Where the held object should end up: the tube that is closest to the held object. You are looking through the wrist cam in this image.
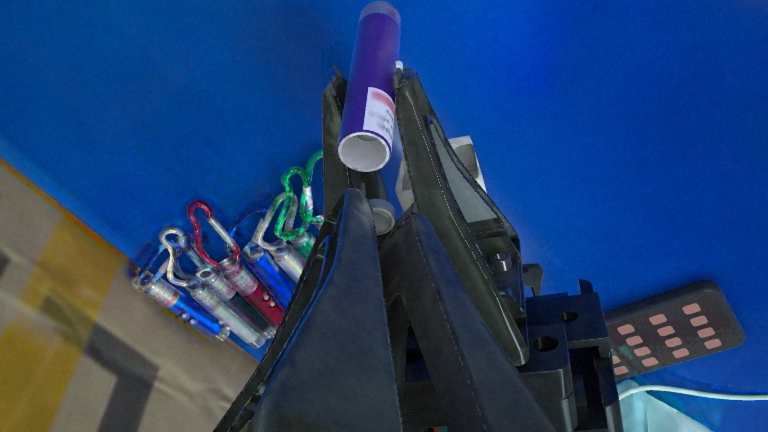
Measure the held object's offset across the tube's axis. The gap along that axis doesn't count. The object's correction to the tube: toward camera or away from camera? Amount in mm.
Toward camera, 3.0 mm.
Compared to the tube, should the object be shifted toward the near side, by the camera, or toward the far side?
Toward the near side, 3.0 mm.
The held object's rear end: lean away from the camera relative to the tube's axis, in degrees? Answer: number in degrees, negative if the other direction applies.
-3
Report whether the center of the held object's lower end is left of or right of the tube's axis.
right
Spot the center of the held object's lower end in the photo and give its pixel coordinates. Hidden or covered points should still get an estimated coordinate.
x=375, y=212
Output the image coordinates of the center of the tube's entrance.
x=363, y=152
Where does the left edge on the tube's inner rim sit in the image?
x=340, y=150
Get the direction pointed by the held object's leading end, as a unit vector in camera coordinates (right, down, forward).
[-0.01, -0.68, 0.74]
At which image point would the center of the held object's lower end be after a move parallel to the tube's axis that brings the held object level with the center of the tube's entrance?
x=379, y=163
